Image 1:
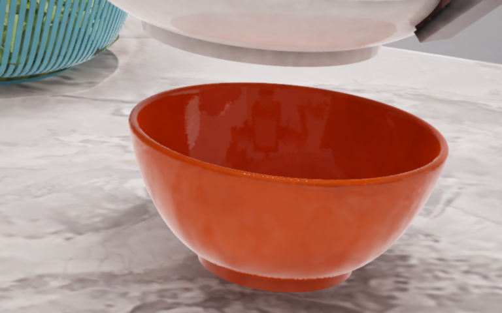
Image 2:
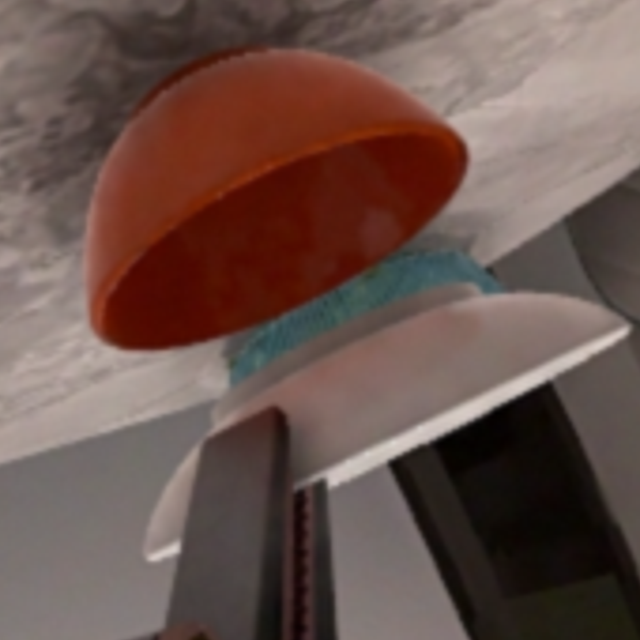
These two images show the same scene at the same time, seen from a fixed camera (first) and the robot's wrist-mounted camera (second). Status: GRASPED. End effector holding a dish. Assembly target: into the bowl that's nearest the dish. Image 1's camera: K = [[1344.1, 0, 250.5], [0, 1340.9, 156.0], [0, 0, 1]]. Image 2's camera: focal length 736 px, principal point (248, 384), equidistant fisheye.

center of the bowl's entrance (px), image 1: (289, 126)
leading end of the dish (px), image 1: (261, 34)
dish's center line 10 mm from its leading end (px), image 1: (264, 7)
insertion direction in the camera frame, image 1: [-0.09, 0.94, 0.32]
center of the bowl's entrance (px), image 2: (288, 255)
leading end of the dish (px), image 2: (346, 355)
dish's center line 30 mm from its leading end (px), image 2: (390, 446)
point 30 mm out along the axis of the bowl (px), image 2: (336, 350)
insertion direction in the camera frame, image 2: [-0.41, -0.89, 0.19]
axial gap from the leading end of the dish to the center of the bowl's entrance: 2.87 cm
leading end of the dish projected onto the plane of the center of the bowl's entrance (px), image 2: (304, 271)
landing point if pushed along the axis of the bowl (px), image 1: (254, 109)

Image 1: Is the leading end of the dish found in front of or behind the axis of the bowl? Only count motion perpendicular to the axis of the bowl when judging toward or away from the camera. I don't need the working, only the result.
behind

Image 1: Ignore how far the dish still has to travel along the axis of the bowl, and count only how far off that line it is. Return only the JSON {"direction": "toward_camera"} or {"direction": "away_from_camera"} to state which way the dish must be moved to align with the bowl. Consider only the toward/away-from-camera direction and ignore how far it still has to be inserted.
{"direction": "toward_camera"}

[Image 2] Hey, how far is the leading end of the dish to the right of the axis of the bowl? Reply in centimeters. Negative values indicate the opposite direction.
0.19

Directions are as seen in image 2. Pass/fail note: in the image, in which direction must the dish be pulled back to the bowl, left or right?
Left
